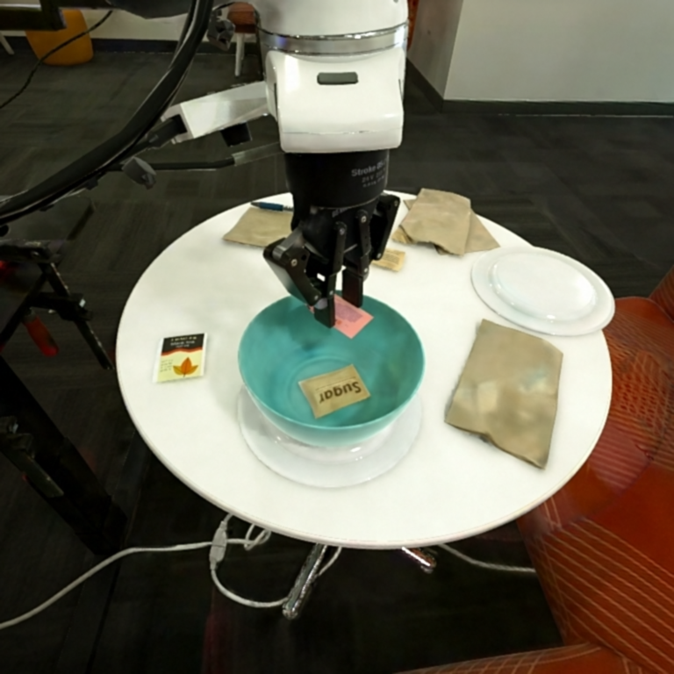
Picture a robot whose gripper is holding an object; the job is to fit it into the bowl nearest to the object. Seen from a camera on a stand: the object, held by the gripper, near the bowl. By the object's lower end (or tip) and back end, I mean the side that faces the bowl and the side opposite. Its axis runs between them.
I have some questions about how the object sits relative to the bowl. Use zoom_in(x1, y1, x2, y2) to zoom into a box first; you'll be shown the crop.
zoom_in(170, 150, 520, 500)
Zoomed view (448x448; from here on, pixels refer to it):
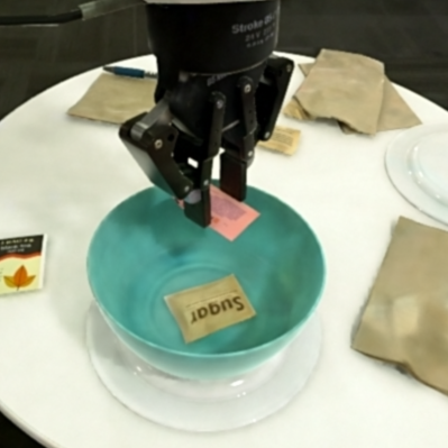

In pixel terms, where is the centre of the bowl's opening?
(207, 254)

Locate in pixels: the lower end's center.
(216, 212)

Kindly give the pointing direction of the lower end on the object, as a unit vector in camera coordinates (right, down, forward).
[-0.03, 0.69, 0.72]

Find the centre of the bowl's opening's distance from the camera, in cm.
39.6 cm

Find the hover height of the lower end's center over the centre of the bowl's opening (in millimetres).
9.9

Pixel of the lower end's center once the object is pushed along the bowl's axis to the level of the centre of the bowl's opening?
(215, 221)

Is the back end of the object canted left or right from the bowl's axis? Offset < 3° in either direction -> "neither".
neither

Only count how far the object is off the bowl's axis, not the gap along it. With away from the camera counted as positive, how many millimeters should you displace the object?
-33.4 mm
